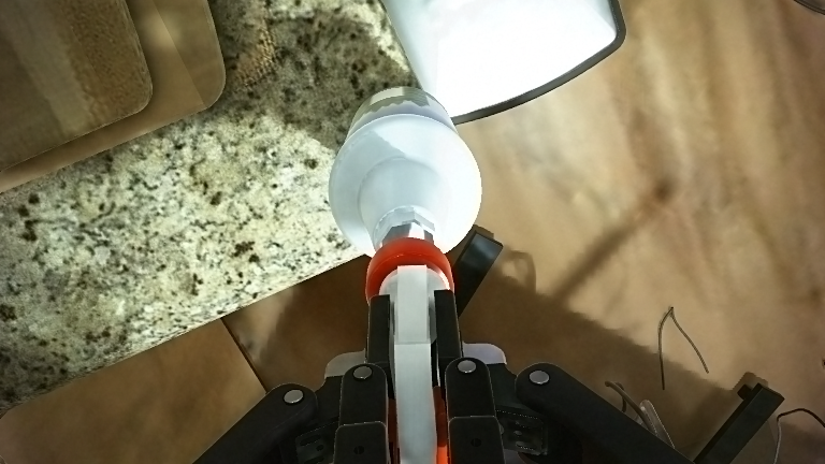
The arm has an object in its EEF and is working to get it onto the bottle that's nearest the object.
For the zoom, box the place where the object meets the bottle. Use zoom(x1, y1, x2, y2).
zoom(310, 164, 610, 464)
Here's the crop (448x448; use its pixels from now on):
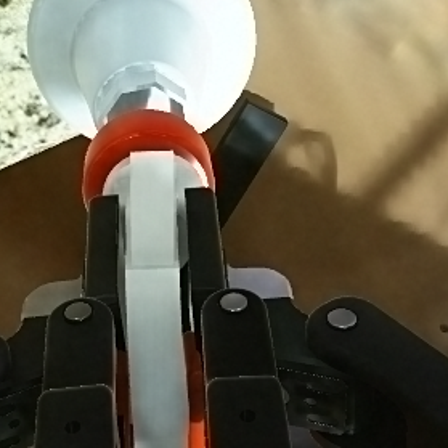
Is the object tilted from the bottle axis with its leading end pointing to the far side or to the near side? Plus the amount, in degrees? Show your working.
Leading end at (147, 168)
50 mm back along its center line: (152, 264)
If it were straight, that would be at (152, 261)
The difference has a component of 3.0 px to the far side
At about 4.18 px/mm, that's 3.0 / 4.18 = 0.7 mm
Its rear end leans asin(0.7 / 50) = 1° that way, so its leading end points to the near side
Answer: Near side, 1°
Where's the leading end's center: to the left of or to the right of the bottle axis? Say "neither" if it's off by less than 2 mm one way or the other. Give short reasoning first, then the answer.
Leading end at (147, 168), bottle at (146, 127)
Gap along the axis ≈ 23.7 mm
Pushed straight on, it lands at (145, 134)
Its miss has a component of 0.4 px left
Scale that way ≈ 3.52 px/mm
Offset = 0.4 / 3.52 = 0.1 mm
Answer: neither
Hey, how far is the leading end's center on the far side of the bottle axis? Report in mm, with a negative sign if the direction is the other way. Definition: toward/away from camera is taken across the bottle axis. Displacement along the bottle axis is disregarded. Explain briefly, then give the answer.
Leading end at (147, 168), bottle at (146, 127)
Gap along the axis ≈ 23.7 mm
Pushed straight on, it lands at (145, 134)
Its miss has a component of 7.4 px to the far side
Scale that way ≈ 3.28 px/mm
Offset = 7.4 / 3.28 = 2.3 mm
Answer: 2.3
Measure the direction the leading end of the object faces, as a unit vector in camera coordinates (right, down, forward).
[-0.03, -0.35, 0.94]
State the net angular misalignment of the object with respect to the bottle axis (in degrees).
1°
